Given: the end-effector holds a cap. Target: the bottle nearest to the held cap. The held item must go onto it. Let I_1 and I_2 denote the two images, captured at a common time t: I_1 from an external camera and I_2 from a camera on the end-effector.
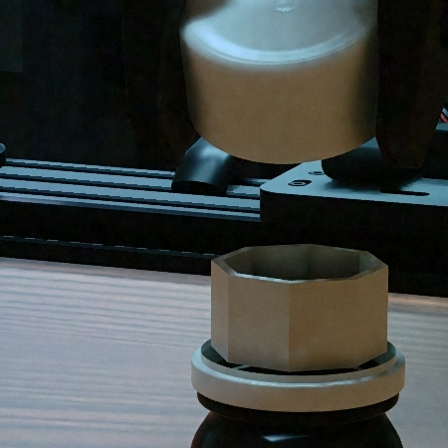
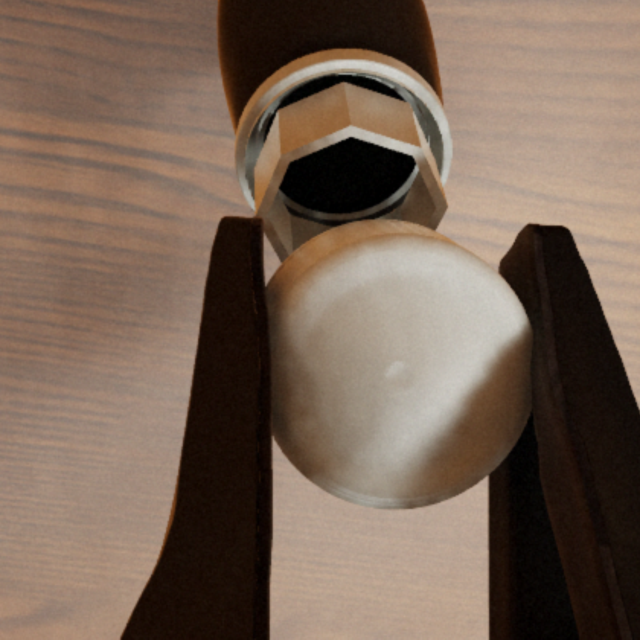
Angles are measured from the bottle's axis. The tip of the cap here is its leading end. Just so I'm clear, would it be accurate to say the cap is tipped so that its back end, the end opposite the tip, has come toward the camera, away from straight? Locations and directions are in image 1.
Yes
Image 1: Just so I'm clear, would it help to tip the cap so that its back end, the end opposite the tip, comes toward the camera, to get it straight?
No
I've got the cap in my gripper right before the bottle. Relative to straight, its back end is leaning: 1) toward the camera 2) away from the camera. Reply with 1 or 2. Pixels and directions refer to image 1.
1
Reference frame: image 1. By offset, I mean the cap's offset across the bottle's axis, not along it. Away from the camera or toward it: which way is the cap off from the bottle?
away
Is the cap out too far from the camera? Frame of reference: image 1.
Yes
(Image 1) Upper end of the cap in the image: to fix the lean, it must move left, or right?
right
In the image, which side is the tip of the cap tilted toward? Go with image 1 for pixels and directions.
Right
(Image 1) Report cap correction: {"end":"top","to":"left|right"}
{"end":"top","to":"right"}
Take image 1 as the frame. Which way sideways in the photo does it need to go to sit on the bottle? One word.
right
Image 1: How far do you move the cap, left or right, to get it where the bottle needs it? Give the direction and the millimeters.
0.7 mm right
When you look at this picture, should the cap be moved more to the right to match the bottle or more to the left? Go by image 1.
right
